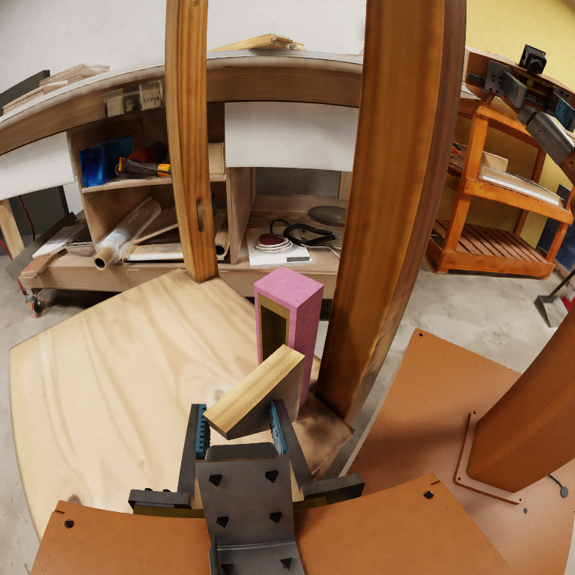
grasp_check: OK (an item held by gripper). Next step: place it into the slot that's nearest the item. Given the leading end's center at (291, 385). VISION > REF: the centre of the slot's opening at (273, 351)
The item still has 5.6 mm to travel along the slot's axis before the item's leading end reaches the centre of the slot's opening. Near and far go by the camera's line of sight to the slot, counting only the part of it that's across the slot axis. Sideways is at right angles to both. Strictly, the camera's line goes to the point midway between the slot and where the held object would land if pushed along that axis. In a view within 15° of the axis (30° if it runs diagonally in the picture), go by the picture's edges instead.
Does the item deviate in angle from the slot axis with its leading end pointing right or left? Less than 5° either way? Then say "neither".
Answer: neither
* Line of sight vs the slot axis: 60.4°
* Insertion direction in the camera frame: [0.62, -0.45, 0.64]
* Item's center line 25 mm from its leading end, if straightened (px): (270, 406)
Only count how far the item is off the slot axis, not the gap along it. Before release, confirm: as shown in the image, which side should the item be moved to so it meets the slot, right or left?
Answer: Left
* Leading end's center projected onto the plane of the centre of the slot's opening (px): (295, 381)
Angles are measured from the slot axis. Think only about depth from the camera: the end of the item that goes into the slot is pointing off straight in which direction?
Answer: Away from the camera
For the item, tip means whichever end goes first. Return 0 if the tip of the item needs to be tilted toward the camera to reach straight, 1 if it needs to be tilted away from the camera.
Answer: 0
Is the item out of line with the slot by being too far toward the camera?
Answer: No
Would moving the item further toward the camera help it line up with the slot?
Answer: Yes
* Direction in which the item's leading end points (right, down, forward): [0.59, -0.40, 0.70]
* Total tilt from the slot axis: 4.4°
